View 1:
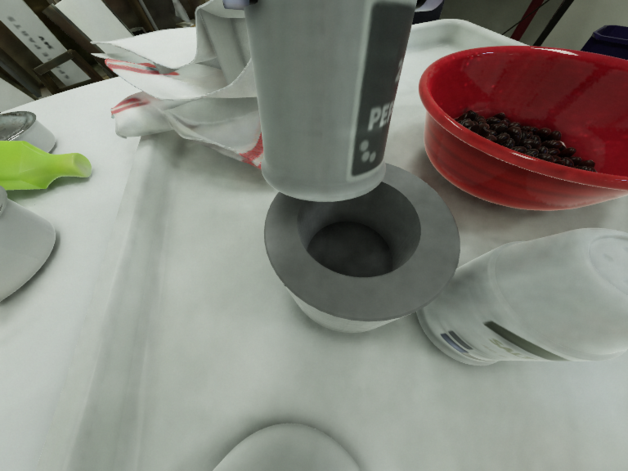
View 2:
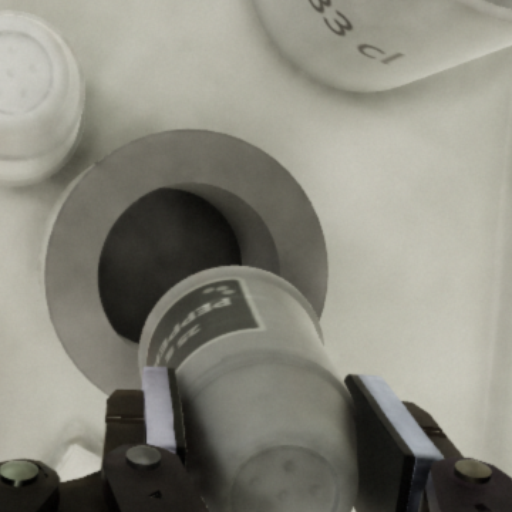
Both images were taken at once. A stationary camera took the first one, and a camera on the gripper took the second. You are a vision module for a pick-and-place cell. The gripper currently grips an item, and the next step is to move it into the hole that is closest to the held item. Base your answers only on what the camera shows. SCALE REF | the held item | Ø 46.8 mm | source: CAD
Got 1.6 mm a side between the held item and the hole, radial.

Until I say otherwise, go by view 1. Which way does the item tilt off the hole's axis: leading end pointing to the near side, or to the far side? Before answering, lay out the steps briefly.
If it were straight, the item would be seen about 51° from end-on
It's seen about 63° from end-on
Its rear end leans 63 - 51 = 12° to the far side, so its leading end points to the near side
So: near side
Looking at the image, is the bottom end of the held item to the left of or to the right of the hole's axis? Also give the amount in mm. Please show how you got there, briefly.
Leading end at [322, 166], hole at [356, 218]
Gap along the axis ≈ 14.8 mm
Pushed straight in, it lands at [323, 193]
Its miss has a component of 34.9 px left
Scale that way ≈ 2.31 px/mm
Offset = 34.9 / 2.31 = 15.1 mm
So: 15.1 mm left
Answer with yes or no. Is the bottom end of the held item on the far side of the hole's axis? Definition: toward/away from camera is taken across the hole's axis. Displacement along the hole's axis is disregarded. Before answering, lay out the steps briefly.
View 1: leading end at [322, 166], hole at [356, 218]
View 2: leading end at [230, 354], hole at [190, 276]
Let g be the gap along the axis, d the offset away from view 1's camera, and s the offset to the right in view 1
s ≈ -15.1 mm
In view 1 it looks 17.4 mm out along the axis: 0.59 g + 0.79 d + 0.13 s = 17.4
In view 2 it looks 15.8 mm across the axis (down is positive): 0.98 d - 0.17 s = 15.8
Solving: g = 14.7 mm, d = 13.5 mm
So: yes
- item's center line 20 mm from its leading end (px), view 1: [324, 106]
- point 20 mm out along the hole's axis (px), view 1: [364, 182]
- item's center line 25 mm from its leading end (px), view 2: [244, 391]
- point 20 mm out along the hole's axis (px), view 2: [207, 282]
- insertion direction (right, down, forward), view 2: [-0.14, -0.11, 0.98]
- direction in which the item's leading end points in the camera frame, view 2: [-0.01, -0.29, 0.96]
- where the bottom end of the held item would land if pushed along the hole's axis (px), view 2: [215, 345]
